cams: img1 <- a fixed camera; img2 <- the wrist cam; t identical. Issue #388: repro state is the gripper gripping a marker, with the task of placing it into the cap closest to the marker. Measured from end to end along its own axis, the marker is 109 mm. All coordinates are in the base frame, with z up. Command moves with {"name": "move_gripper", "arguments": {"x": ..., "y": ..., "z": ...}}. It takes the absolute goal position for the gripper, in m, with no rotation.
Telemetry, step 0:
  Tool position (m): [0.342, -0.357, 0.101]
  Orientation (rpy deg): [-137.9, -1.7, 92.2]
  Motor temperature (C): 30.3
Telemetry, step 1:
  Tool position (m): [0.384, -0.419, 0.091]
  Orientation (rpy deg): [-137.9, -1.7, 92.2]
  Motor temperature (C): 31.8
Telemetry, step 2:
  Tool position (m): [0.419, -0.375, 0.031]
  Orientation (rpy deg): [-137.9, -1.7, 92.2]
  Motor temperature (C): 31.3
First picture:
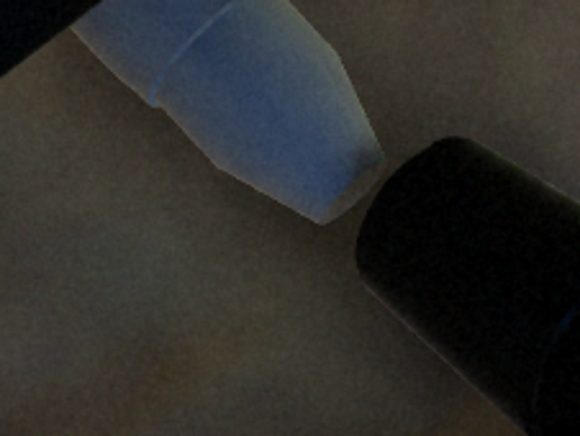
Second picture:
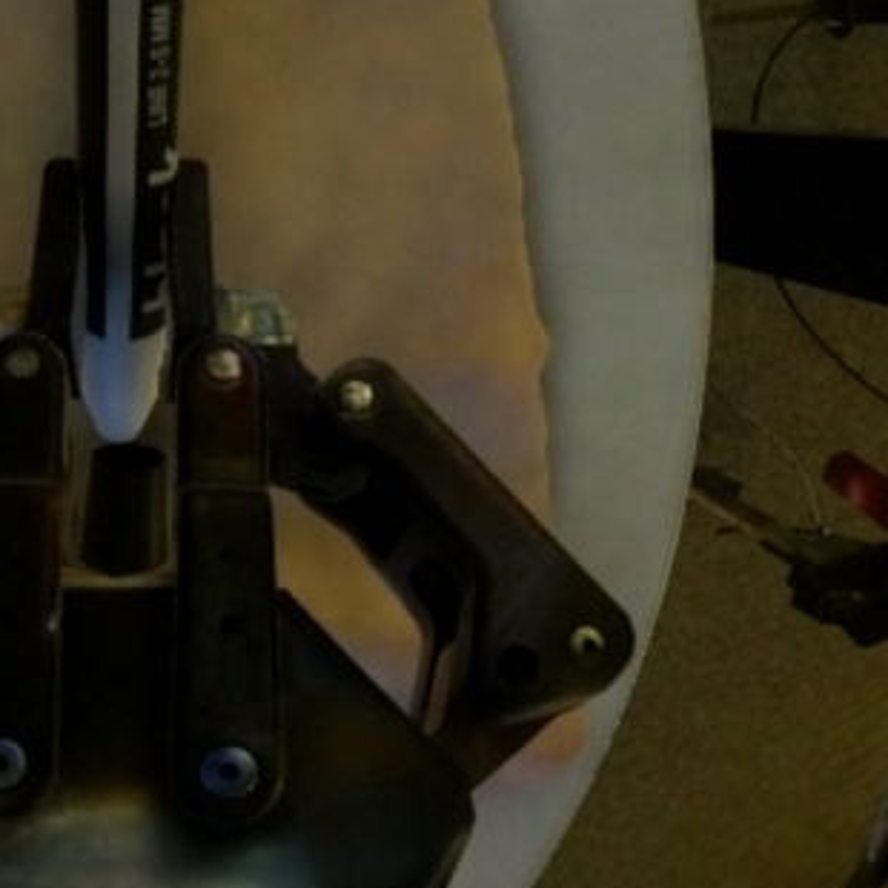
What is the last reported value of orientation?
[-137.9, -1.7, 92.2]
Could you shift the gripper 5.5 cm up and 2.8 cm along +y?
{"name": "move_gripper", "arguments": {"x": 0.419, "y": -0.347, "z": 0.086}}
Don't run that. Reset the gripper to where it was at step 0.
{"name": "move_gripper", "arguments": {"x": 0.342, "y": -0.357, "z": 0.101}}
